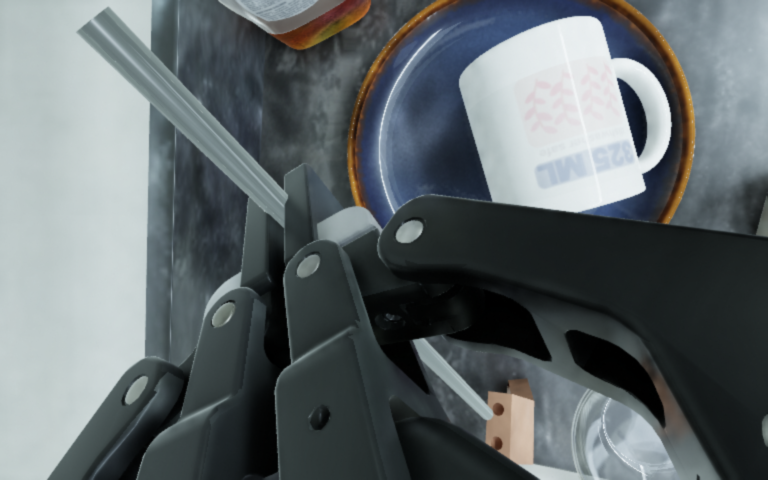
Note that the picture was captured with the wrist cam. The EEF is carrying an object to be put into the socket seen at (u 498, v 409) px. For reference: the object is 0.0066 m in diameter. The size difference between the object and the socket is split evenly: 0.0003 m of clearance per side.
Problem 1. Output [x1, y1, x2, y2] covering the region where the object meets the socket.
[440, 380, 540, 480]
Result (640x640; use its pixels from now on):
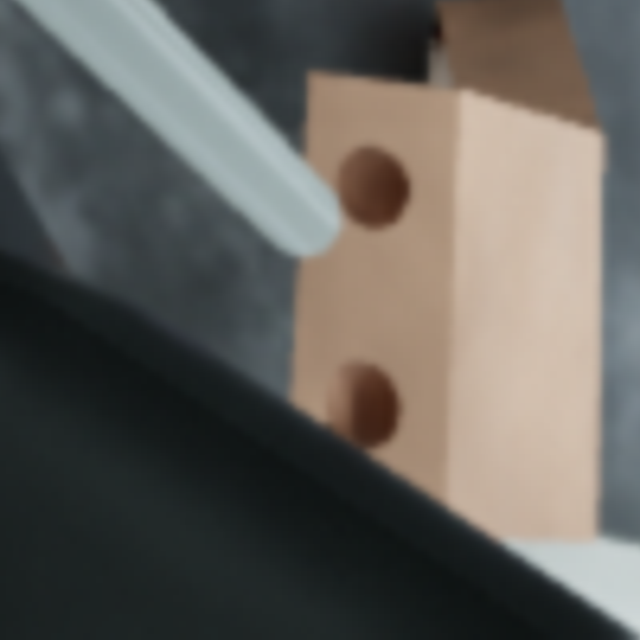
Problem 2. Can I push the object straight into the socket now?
Not yet. Swing the object's tail end 12° down in the image and 8° farther from the camera, pivoting on its leading end. Move the object 3.6 mm up in the image and 6.3 mm farther from the camera. Then push it straight in.
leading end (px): (302, 215)
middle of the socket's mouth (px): (372, 187)
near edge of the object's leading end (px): (340, 225)
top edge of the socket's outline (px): (376, 146)
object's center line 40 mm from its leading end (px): (150, 64)
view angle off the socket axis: 24°
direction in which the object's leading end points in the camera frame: [0.46, 0.58, 0.68]
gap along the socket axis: 27.2 mm
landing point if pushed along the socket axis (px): (432, 243)
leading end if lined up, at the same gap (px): (240, 155)
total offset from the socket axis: 7.3 mm
